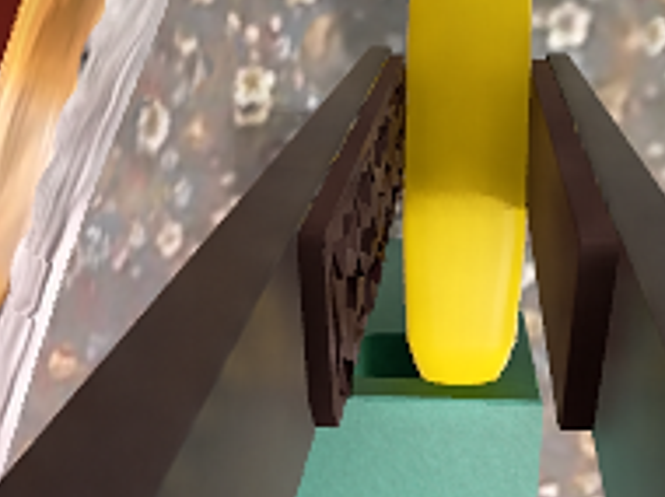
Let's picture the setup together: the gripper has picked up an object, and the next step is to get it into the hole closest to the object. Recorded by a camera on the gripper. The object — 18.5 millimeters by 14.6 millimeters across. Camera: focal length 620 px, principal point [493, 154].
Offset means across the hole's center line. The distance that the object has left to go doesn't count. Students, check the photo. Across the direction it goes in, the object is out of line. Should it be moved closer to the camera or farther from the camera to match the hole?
Farther
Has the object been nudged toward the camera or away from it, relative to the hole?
Toward it
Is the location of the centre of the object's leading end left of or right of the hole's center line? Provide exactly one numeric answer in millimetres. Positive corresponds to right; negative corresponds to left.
+7.5
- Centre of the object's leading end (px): [460, 368]
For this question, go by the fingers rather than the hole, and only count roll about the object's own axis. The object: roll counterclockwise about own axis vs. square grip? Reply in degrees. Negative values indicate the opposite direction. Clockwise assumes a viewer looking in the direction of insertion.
+2
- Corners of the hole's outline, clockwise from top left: [365, 332], [474, 336], [474, 380], [347, 376]
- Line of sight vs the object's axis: 64 deg
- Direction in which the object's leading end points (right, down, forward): [-0.03, 0.99, 0.12]
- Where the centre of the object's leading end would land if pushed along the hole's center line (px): [459, 381]
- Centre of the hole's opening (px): [416, 354]
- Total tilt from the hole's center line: 2 deg
